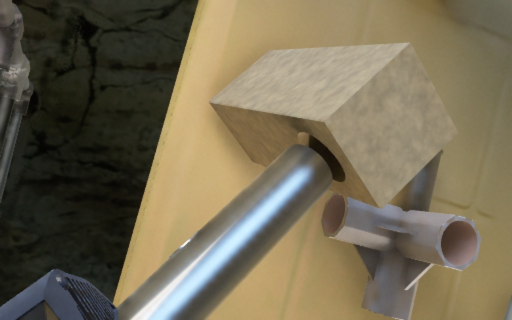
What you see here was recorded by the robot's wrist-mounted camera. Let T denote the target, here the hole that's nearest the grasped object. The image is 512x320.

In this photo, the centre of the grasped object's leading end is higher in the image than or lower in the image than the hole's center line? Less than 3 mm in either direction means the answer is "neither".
neither
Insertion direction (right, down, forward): [0.72, -0.65, 0.23]
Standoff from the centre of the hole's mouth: 6.3 mm
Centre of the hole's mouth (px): (321, 157)
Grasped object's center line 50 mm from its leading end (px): (220, 256)
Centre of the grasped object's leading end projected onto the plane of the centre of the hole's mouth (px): (320, 156)

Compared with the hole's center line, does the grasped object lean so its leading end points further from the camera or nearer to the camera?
Further

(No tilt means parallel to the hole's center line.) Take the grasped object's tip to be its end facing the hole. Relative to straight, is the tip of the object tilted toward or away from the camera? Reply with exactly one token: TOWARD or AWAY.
AWAY
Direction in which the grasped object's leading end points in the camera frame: [0.63, -0.57, 0.53]
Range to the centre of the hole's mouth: 21.1 cm
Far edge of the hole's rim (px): (313, 164)
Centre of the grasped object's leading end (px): (308, 167)
